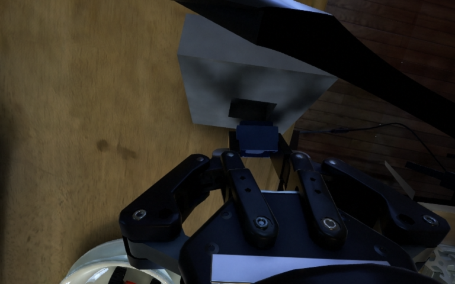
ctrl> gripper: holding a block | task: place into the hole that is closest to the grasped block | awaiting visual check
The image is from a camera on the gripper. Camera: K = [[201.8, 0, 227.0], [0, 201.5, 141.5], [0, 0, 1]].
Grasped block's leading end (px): [254, 126]
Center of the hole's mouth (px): [250, 110]
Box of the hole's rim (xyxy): [228, 97, 277, 121]
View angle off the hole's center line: 63°
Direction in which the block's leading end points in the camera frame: [0.03, -0.97, 0.25]
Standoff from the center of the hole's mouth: 7 mm
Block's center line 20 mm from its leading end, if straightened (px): [252, 149]
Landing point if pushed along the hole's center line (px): [255, 119]

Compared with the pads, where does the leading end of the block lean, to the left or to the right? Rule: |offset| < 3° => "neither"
neither

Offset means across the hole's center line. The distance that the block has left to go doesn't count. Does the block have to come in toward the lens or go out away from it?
in

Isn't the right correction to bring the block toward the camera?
Yes

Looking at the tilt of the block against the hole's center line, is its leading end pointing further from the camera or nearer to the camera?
Nearer

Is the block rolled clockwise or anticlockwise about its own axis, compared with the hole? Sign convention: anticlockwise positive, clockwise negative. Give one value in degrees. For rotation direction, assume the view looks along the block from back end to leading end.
3

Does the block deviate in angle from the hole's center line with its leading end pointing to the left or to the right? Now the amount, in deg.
Left, 4°

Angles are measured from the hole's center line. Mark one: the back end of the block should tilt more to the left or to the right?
left
